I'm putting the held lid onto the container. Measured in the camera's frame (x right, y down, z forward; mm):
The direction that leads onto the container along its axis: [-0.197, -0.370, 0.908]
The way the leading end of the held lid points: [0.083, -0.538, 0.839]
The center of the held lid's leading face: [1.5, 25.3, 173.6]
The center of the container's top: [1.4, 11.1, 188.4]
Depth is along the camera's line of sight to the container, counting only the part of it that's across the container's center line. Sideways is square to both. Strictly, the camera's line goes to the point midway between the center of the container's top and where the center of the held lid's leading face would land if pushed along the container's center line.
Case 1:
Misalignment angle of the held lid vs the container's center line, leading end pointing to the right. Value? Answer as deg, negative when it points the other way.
19
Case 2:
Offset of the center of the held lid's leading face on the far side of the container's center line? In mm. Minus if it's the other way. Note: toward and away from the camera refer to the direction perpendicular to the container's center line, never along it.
5.8
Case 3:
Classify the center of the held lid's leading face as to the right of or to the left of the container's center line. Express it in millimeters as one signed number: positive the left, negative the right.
6.2
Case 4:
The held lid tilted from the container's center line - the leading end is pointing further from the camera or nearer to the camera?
nearer
